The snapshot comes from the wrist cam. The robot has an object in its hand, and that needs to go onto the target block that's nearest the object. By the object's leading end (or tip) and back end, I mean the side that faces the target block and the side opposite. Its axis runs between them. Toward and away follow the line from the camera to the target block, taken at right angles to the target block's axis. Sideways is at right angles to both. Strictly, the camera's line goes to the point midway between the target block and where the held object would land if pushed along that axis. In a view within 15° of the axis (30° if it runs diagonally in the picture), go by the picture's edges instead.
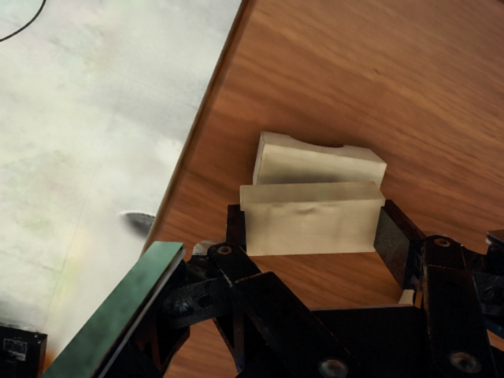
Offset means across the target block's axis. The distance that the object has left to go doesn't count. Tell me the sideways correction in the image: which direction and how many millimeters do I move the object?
Right, 12 mm
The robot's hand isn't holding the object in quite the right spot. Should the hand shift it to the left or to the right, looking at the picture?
It should shift it to the right.
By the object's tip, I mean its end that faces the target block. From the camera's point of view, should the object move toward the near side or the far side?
Toward the near side.
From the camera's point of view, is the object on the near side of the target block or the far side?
The far side.
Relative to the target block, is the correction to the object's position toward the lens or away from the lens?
Toward the lens
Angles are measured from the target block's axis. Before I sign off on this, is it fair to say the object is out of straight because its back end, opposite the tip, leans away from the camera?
Yes
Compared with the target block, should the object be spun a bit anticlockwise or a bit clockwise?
clockwise
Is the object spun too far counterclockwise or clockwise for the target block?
Counterclockwise
